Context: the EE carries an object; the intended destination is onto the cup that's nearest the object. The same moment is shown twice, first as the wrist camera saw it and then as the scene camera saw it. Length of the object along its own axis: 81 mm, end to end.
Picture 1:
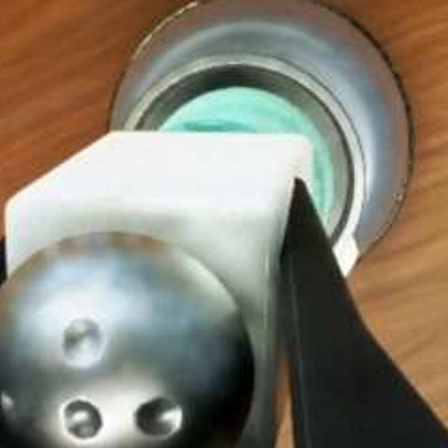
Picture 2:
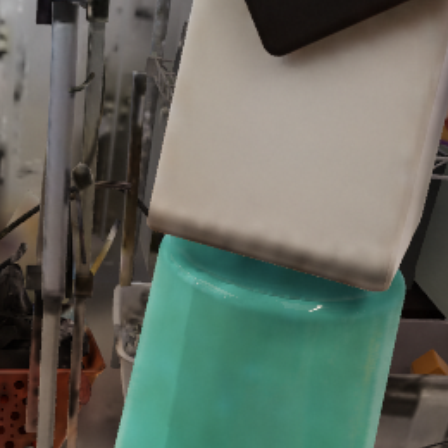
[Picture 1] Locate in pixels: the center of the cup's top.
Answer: (208, 228)
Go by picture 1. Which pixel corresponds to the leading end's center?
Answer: (207, 233)
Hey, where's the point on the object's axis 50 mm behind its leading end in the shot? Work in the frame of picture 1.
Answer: (152, 314)
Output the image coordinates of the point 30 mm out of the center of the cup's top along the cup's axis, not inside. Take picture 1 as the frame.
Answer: (185, 263)
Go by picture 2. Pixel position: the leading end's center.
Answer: (290, 224)
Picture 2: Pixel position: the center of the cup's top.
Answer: (282, 253)
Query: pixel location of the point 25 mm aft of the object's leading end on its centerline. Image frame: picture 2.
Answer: (327, 58)
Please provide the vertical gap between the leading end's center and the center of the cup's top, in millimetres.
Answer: 4.7 mm
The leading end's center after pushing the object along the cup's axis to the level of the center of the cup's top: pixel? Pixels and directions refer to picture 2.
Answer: (284, 252)
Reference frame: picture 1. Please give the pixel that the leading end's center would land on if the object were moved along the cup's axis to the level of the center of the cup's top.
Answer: (210, 229)
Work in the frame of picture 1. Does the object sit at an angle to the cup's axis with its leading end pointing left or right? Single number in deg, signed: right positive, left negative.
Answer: 1
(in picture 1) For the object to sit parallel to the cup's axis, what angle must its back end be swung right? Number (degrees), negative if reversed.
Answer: 1
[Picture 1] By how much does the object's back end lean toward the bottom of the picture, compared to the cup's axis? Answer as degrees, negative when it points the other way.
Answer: 1
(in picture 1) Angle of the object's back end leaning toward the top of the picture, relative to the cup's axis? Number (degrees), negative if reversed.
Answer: -1
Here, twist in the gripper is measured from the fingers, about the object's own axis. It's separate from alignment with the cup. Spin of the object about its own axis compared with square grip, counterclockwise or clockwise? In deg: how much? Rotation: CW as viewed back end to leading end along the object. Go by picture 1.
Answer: clockwise, 8°
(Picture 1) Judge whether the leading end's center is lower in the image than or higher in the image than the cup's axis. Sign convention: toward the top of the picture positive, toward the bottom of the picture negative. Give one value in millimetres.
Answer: -0.1
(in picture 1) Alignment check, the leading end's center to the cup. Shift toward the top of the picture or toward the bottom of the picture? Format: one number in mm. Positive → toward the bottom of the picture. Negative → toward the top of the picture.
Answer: -0.1
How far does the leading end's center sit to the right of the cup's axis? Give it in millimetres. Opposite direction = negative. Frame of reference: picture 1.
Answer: 0.4
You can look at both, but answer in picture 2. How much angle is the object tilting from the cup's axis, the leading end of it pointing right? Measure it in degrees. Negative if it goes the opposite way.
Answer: -1
